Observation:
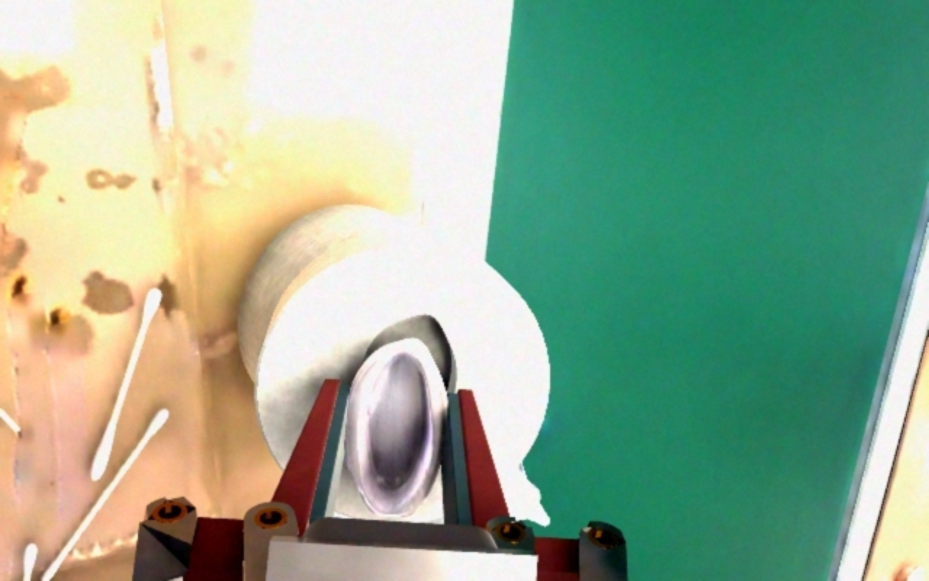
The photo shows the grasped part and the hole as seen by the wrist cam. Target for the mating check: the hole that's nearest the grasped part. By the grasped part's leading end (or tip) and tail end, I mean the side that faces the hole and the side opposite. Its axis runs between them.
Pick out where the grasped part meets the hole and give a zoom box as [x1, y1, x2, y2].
[200, 240, 520, 560]
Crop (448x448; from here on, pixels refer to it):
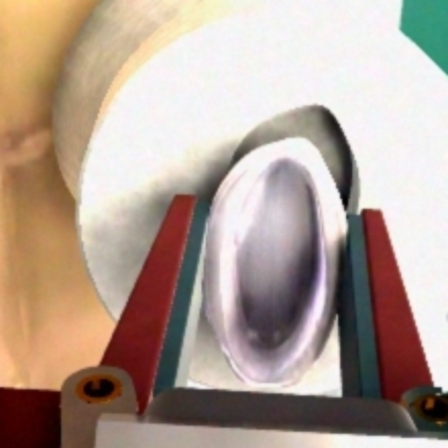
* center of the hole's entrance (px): (290, 212)
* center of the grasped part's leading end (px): (275, 245)
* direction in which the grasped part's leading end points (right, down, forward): [-0.08, -0.11, 0.99]
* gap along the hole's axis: 4.6 mm
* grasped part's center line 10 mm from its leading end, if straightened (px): (279, 264)
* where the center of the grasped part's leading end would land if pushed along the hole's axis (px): (273, 236)

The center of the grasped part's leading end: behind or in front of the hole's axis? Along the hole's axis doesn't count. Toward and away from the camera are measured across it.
behind

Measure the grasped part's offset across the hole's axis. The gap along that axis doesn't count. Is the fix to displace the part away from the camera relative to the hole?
No

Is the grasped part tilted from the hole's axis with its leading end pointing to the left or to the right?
right

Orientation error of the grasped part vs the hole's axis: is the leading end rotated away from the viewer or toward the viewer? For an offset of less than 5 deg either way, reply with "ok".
away

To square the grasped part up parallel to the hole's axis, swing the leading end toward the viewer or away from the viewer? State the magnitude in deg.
8 deg toward
